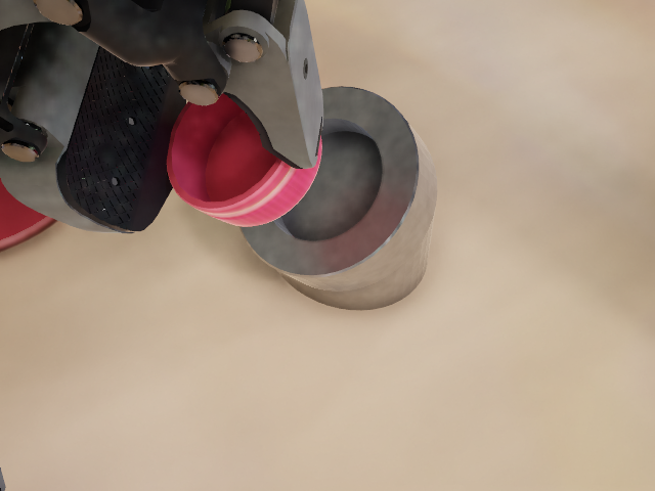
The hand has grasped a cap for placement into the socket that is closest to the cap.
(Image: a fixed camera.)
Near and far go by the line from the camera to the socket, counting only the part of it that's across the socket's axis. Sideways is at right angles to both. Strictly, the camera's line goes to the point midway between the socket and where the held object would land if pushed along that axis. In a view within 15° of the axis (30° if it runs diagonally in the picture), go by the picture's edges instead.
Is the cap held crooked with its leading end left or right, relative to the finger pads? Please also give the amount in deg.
0°
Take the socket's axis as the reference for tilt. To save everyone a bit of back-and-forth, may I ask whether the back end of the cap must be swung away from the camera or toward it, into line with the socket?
Toward
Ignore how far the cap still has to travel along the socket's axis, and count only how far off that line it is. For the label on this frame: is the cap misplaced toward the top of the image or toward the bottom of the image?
Bottom
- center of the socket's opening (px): [321, 178]
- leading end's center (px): [263, 163]
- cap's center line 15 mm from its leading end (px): [233, 140]
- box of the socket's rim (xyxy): [264, 118, 382, 241]
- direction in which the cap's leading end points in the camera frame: [0.46, 0.31, 0.83]
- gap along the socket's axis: 34.5 mm
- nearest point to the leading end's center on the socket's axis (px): [270, 137]
